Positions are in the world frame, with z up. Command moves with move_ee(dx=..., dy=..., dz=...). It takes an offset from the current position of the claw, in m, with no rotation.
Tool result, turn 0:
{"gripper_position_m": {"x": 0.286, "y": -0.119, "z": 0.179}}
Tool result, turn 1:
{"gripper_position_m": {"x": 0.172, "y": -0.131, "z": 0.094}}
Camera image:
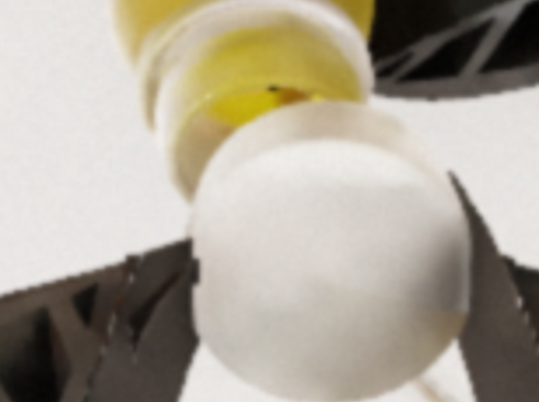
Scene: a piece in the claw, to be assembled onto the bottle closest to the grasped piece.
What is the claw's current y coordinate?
-0.131 m

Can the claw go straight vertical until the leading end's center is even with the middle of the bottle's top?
move_ee(dx=0.000, dy=0.000, dz=-0.012)

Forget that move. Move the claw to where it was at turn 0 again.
move_ee(dx=0.114, dy=0.012, dz=0.085)
